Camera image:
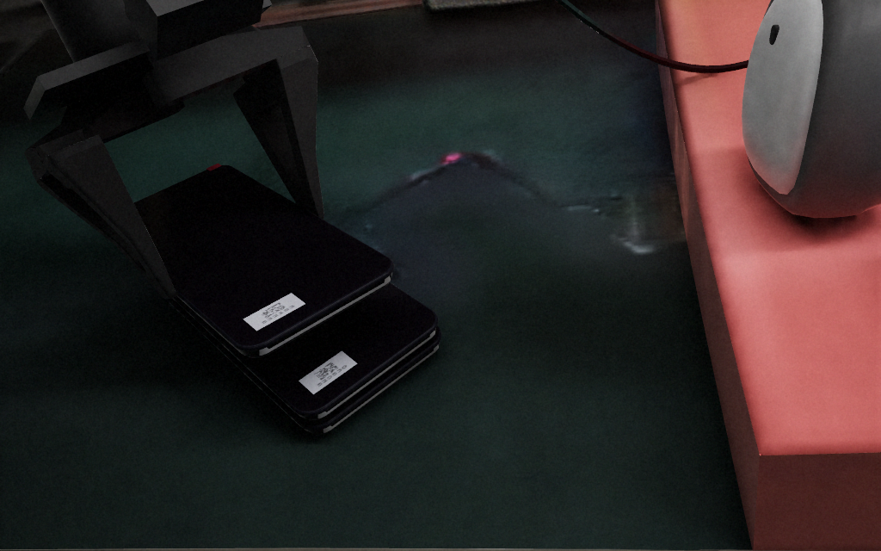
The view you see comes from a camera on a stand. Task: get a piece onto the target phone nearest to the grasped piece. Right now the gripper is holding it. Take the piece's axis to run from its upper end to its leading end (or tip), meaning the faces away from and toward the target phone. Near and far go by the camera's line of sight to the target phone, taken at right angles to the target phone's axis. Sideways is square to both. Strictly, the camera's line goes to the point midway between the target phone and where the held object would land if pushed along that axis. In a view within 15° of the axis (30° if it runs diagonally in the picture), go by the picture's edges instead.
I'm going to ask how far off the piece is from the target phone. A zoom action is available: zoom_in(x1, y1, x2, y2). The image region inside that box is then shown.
zoom_in(20, 10, 560, 550)
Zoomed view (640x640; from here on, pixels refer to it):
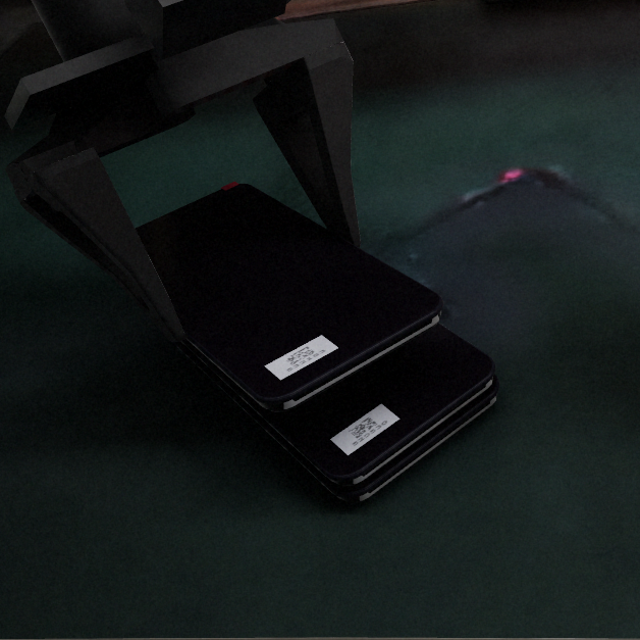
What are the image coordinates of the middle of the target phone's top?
(303, 328)
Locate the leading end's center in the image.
(258, 289)
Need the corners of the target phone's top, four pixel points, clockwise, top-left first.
(135, 298), (279, 215), (506, 364), (338, 487)
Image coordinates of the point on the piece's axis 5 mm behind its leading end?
(255, 279)
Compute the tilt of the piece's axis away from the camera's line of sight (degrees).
61
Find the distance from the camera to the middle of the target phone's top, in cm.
43.4 cm
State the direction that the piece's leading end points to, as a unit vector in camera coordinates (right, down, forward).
[0.16, 0.82, 0.55]
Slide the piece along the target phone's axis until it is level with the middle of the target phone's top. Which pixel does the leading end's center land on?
(275, 328)
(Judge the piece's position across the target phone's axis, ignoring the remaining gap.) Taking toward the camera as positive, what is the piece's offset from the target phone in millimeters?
-7.4 mm
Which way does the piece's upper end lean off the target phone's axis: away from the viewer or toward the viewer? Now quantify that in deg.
5° away
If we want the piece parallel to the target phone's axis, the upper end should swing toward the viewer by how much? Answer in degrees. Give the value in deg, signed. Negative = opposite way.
+5
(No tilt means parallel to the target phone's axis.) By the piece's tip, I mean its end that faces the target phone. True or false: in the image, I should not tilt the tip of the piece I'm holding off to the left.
True
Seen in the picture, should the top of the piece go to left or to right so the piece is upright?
left
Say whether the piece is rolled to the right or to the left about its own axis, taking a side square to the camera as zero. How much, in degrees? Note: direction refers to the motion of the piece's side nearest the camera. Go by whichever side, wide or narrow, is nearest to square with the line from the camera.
18° right
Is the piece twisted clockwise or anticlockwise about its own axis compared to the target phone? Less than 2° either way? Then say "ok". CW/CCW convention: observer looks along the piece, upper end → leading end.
ok
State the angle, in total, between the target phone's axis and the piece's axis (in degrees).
6
